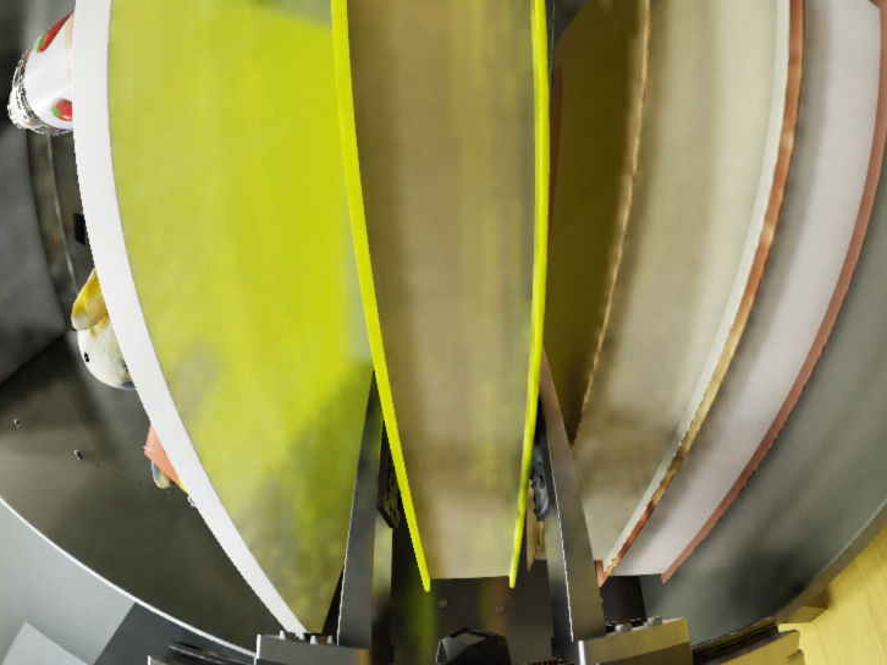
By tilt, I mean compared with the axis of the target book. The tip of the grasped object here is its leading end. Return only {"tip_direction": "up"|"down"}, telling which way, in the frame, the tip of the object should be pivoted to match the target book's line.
{"tip_direction": "down"}
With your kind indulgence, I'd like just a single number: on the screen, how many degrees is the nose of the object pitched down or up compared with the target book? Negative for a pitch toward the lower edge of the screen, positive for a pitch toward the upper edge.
+7°
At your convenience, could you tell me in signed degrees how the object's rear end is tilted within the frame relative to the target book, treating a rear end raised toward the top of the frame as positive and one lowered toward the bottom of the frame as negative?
-7°
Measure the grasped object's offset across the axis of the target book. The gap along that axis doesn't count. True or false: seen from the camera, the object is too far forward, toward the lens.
True
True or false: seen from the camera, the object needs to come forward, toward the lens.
False
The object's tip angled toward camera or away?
away
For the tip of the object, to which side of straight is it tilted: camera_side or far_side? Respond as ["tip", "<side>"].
["tip", "far_side"]
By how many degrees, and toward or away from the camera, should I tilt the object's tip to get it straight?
5 degrees, toward the camera.
